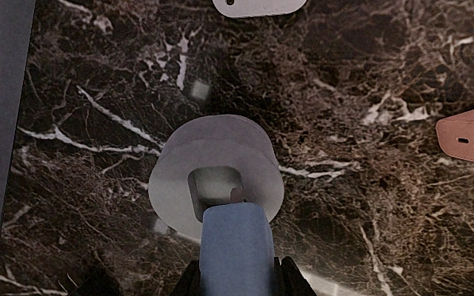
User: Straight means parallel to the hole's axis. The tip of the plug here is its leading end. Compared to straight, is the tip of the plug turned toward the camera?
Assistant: Yes
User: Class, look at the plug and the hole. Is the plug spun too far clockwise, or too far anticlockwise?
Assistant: anticlockwise
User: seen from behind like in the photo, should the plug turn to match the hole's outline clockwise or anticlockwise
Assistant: clockwise
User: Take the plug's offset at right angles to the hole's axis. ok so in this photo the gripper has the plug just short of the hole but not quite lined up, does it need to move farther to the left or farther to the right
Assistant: farther to the left
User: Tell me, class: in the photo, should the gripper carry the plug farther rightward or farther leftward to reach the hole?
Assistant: It should carry it farther leftward.
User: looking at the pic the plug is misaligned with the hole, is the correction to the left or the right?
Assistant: to the left
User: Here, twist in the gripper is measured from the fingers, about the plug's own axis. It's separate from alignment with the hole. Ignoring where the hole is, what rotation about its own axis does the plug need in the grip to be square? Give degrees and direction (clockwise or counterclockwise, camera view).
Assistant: 14° clockwise
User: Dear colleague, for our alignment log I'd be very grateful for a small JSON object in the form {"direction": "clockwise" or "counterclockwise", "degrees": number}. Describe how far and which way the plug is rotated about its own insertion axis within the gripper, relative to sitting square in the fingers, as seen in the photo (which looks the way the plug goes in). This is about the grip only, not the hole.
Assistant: {"direction": "counterclockwise", "degrees": 14}
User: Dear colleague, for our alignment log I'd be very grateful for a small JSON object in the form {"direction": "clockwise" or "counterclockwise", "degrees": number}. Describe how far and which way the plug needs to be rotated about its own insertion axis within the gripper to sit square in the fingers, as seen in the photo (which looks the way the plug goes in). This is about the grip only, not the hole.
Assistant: {"direction": "clockwise", "degrees": 14}
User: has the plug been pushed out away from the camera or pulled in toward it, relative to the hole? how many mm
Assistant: pulled in toward the camera, 8.5 mm
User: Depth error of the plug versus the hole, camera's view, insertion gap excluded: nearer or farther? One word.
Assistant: nearer
